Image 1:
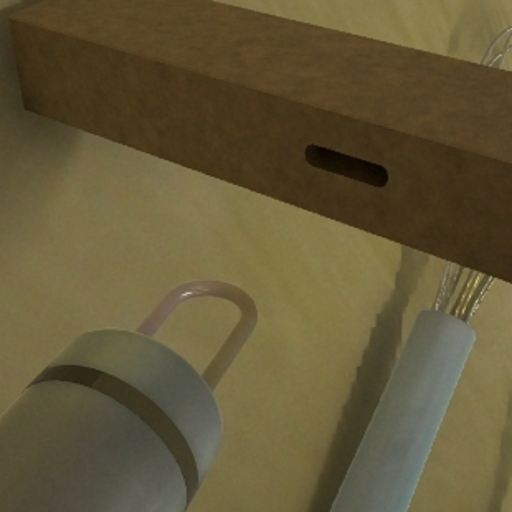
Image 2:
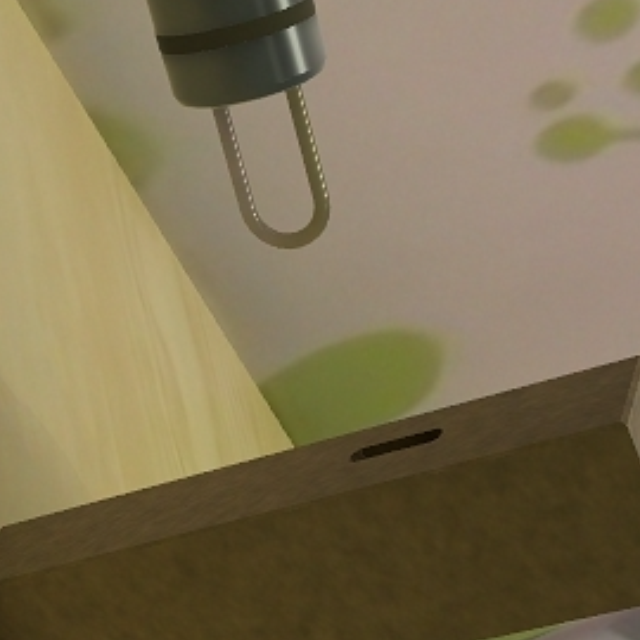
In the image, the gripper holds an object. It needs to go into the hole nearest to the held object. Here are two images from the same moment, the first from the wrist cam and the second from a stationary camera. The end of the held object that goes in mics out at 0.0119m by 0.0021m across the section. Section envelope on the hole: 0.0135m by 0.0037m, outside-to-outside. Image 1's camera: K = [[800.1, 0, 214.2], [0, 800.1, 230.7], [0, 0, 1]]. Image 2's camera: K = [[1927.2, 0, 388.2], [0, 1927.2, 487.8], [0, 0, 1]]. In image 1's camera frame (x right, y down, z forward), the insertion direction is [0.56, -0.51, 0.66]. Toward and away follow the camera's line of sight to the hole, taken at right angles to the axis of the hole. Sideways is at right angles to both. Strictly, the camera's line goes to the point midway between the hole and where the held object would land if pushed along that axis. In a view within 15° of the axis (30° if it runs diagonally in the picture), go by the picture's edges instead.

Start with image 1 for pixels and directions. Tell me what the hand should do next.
Swing the object's rear end 5.3 degrees left and 7.4 degrees away from the camera, pivoting on its leading end. Move the object 2 mm toward the camera. Then push it straight in.
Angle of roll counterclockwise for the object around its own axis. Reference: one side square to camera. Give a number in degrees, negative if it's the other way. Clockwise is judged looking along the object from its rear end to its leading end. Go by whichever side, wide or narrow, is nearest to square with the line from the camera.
+26.9
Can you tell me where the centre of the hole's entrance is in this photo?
[345, 165]
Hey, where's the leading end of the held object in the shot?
[228, 285]
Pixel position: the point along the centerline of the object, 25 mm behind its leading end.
[123, 425]
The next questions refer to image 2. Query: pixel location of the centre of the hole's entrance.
[395, 445]
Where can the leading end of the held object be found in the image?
[296, 248]
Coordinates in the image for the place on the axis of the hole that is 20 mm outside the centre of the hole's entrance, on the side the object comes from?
[335, 311]
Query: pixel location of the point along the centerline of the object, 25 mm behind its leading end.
[243, 51]
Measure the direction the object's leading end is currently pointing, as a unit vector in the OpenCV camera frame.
[0.23, 0.89, 0.39]
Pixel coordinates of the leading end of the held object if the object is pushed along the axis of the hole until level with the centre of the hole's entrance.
[387, 452]
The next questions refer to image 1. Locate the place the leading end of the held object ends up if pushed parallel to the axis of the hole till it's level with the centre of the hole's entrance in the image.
[340, 173]
